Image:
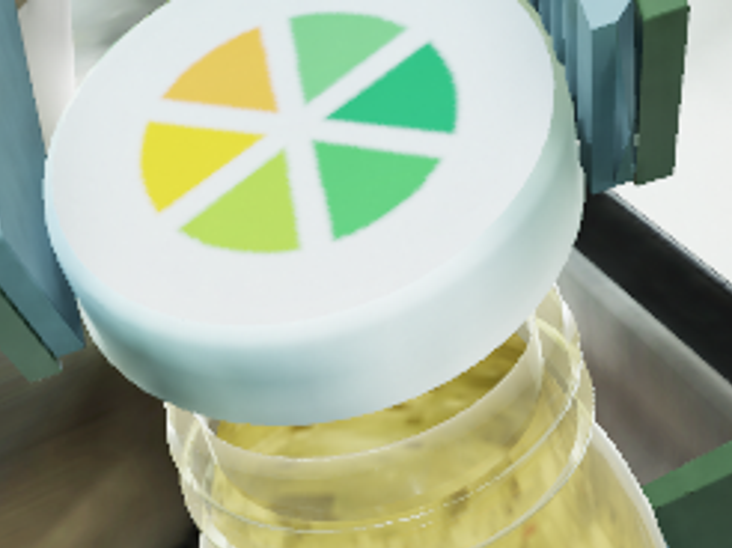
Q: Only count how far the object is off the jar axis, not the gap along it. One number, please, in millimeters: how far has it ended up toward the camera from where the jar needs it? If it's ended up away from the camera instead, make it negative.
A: +0.9 mm
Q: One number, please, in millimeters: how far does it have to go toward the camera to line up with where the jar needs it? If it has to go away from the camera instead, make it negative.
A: -0.9 mm
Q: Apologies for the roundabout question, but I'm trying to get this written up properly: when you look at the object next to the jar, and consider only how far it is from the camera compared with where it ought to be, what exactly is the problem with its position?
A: It's too close to the camera
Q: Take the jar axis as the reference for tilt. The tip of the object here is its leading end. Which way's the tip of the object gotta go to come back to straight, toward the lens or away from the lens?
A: Toward
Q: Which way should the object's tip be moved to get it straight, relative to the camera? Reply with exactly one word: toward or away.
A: toward
